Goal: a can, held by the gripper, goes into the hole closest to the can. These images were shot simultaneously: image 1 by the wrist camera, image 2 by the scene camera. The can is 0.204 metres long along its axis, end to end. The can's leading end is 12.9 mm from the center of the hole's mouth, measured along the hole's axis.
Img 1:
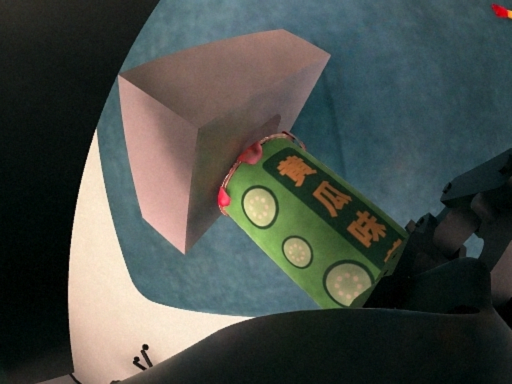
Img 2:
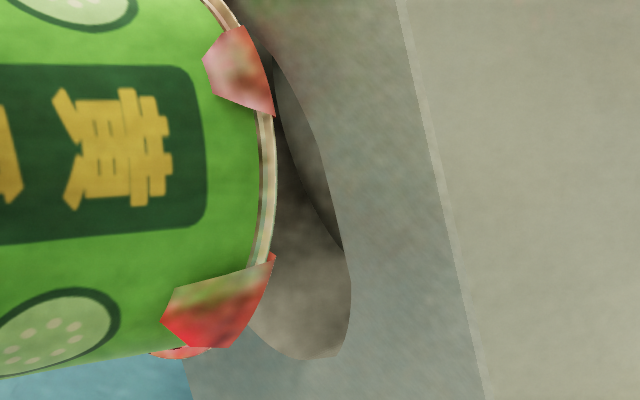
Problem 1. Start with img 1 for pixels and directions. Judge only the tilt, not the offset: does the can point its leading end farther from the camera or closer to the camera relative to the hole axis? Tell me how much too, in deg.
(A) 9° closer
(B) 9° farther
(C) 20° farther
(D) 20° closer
C
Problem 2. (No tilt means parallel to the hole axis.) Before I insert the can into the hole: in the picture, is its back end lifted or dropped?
Dropped
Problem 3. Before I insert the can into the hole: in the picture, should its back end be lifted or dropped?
Lifted
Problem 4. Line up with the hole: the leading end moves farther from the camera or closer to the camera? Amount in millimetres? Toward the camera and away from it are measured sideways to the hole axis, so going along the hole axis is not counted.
3.7 mm farther
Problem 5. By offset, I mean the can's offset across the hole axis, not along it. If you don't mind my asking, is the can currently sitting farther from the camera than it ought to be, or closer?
closer
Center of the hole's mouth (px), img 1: (251, 157)
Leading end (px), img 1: (259, 176)
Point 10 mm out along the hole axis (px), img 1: (262, 165)
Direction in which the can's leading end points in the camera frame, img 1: [-0.66, -0.61, 0.43]
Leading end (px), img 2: (160, 165)
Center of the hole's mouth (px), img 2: (240, 182)
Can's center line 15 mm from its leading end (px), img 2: (84, 169)
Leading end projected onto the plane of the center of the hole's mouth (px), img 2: (225, 142)
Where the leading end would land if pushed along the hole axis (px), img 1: (244, 164)
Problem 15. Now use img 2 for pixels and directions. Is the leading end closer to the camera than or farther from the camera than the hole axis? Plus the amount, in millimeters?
0.1 mm farther
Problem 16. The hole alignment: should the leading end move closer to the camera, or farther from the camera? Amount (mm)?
0.1 mm closer
